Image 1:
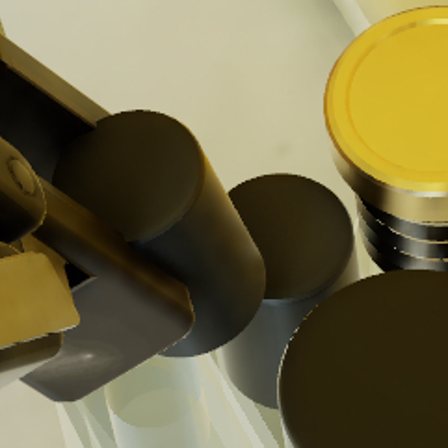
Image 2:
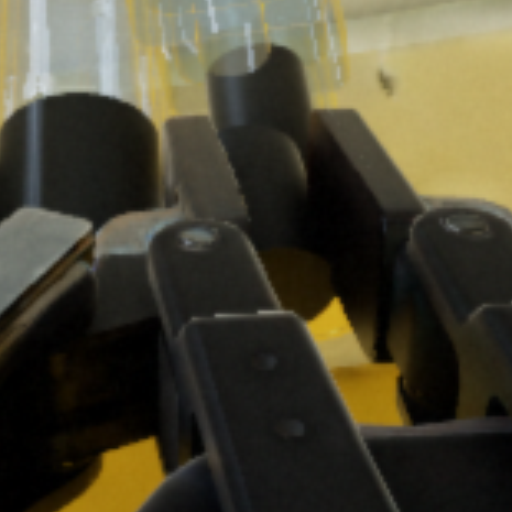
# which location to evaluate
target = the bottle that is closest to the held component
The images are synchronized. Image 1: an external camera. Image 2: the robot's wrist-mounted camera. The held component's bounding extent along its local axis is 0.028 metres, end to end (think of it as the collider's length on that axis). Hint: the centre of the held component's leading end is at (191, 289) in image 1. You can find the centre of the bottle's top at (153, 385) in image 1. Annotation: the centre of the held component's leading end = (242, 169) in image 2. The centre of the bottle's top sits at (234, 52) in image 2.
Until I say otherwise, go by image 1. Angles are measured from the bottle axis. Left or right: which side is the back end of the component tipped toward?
Left
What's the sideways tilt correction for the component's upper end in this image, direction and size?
Right, 11°
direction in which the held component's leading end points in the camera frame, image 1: [0.29, 0.50, 0.82]
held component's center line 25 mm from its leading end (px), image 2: (270, 280)
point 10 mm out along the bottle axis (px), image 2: (240, 95)
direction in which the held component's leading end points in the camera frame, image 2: [-0.02, -0.62, 0.78]
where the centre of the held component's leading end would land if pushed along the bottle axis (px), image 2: (229, 79)
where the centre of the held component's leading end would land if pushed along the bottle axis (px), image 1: (207, 371)
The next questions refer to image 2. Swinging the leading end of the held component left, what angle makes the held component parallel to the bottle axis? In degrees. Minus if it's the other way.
-4
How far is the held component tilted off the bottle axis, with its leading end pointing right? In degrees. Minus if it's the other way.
-4
